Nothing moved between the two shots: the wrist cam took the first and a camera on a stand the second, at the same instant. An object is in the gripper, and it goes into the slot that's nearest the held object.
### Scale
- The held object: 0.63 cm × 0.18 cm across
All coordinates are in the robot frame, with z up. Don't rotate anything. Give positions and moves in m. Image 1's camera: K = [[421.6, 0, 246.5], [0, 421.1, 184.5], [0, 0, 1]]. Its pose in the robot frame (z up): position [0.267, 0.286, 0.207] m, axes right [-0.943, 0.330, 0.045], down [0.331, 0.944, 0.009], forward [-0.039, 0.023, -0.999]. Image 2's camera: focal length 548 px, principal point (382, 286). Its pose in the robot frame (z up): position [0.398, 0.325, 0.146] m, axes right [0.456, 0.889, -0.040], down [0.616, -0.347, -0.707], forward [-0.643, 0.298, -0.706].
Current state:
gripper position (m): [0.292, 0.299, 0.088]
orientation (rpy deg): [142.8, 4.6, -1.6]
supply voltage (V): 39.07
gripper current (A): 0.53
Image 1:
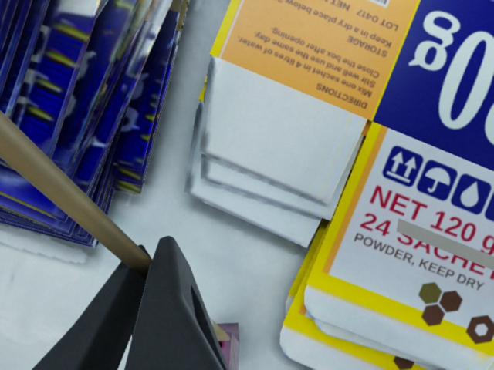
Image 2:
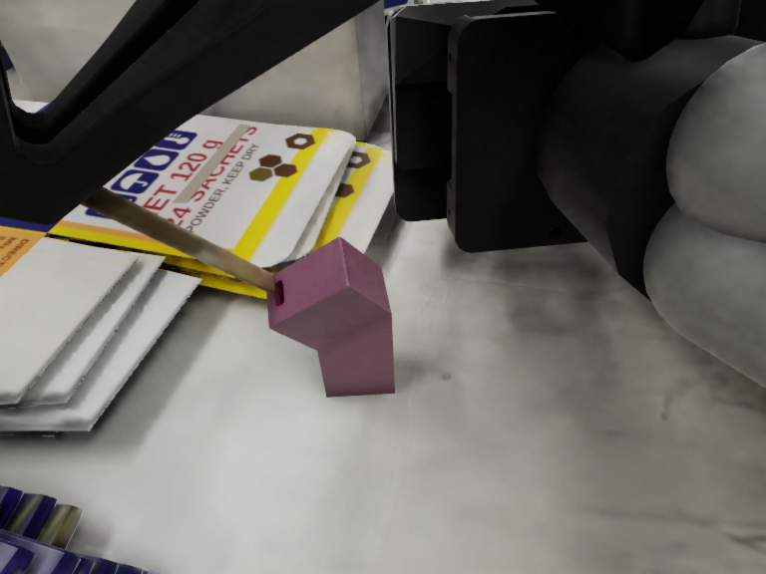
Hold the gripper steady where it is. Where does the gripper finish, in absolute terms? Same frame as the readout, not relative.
[0.292, 0.299, 0.088]
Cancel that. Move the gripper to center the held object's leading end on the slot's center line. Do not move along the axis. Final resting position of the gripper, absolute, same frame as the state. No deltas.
[0.296, 0.299, 0.088]
